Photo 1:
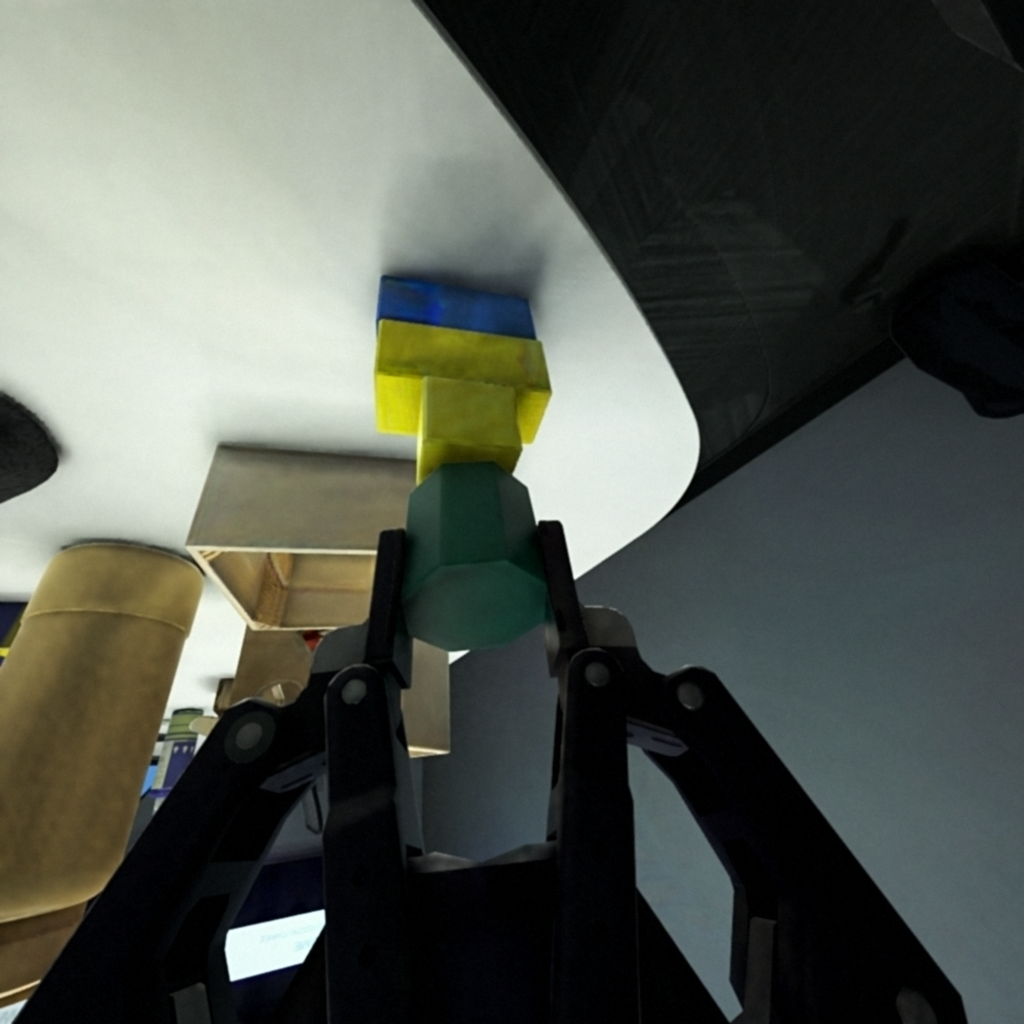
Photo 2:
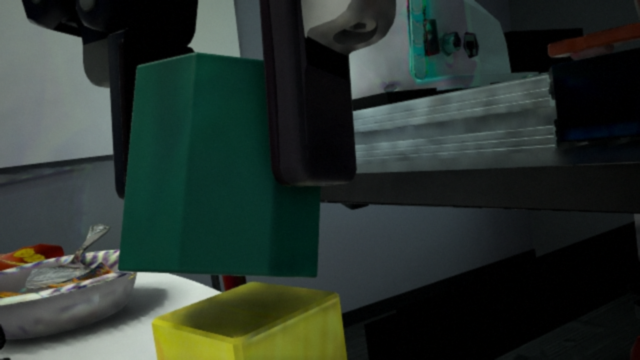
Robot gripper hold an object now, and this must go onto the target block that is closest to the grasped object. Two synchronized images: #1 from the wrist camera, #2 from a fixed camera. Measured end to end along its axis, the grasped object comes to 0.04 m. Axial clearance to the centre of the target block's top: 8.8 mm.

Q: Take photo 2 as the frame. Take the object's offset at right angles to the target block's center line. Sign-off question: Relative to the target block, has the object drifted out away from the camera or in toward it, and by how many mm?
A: In toward the camera, 5.1 mm

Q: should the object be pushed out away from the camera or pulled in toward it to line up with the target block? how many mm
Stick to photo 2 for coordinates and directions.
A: pushed out away from the camera, 5.1 mm

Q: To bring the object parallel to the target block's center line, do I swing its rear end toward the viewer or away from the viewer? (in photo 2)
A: Toward

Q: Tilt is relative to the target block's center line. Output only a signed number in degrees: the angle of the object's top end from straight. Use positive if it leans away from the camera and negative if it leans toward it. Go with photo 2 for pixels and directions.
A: 13

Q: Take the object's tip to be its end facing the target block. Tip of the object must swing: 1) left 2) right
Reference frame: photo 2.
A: 2

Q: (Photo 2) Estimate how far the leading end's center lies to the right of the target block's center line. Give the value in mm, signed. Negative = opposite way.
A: -4.4
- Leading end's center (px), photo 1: [469, 508]
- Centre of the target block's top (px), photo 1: [467, 474]
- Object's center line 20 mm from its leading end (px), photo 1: [472, 553]
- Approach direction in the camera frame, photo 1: [-0.09, -0.85, 0.51]
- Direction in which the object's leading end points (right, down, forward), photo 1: [-0.11, -0.66, 0.75]
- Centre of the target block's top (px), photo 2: [245, 305]
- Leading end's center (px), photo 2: [219, 274]
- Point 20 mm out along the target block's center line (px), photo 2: [232, 214]
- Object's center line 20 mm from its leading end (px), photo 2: [225, 178]
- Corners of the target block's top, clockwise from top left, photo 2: [146, 319], [252, 280], [343, 291], [235, 342]
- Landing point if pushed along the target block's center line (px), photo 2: [225, 316]
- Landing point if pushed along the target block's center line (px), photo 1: [468, 486]
